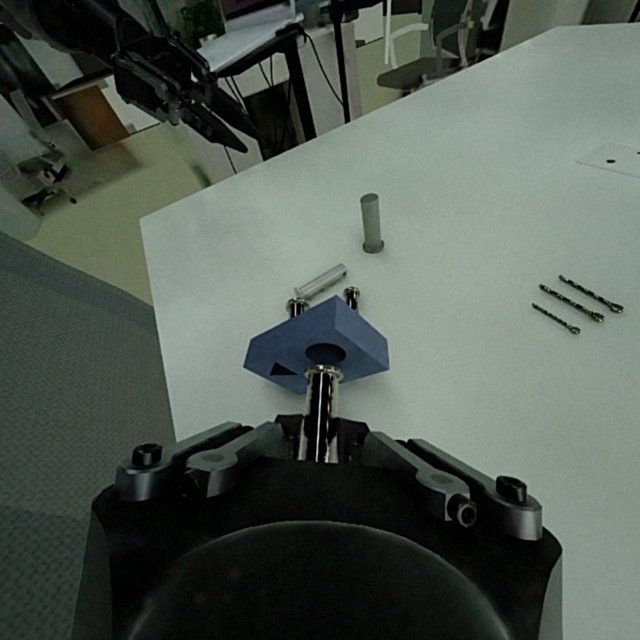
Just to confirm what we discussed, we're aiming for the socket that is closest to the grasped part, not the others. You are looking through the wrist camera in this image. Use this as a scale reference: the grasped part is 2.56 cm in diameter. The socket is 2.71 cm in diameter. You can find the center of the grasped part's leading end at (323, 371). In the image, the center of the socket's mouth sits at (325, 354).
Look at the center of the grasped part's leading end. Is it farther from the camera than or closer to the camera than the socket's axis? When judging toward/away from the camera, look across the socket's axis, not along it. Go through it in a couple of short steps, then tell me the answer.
Leading end at (323, 371), socket at (325, 354)
Gap along the axis ≈ 9.2 mm
Pushed straight in, it lands at (324, 358)
Its miss has a component of 4.6 px farther from the camera
Scale that way ≈ 0.75 px/mm
Offset = 4.6 / 0.75 = 6.1 mm
So: farther
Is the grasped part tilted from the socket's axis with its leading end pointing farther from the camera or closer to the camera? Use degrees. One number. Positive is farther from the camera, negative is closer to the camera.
-8
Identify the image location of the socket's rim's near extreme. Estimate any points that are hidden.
(326, 343)
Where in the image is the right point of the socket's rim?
(345, 355)
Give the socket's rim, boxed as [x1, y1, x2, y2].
[305, 343, 345, 364]
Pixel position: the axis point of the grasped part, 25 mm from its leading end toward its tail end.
(321, 409)
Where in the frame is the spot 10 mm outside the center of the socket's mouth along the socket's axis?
(324, 367)
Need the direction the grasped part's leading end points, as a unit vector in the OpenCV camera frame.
[0.08, -0.87, 0.49]
